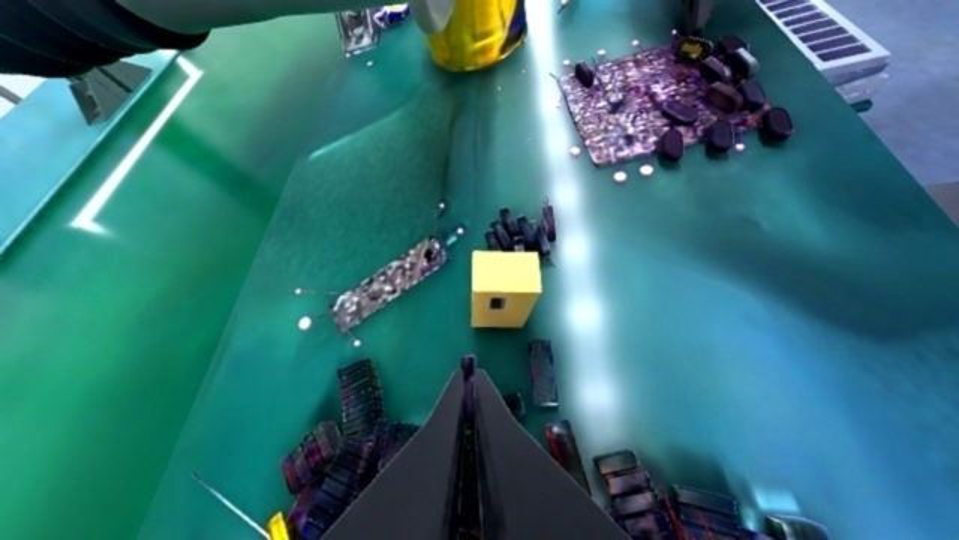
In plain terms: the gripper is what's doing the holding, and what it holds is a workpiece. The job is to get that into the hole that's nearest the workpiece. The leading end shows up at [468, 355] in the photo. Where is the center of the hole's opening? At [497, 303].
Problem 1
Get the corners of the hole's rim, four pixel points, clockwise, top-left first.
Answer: [491, 297], [506, 298], [503, 308], [489, 308]

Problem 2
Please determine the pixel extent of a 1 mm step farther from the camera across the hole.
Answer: 0.9

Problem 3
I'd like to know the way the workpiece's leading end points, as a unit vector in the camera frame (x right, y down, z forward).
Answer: [-0.02, -0.93, 0.37]

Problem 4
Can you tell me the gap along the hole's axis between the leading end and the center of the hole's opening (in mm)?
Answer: 20.4 mm

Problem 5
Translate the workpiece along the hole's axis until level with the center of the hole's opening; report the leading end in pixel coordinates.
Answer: [469, 302]

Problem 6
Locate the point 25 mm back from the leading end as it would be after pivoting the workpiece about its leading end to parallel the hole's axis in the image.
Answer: [467, 434]

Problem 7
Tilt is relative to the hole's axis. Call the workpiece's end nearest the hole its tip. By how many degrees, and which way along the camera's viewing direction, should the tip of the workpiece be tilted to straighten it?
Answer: 6° away from the camera

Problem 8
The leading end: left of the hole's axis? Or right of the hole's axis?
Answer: Left

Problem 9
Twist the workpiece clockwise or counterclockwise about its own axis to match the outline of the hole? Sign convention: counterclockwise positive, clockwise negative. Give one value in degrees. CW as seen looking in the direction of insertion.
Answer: -1
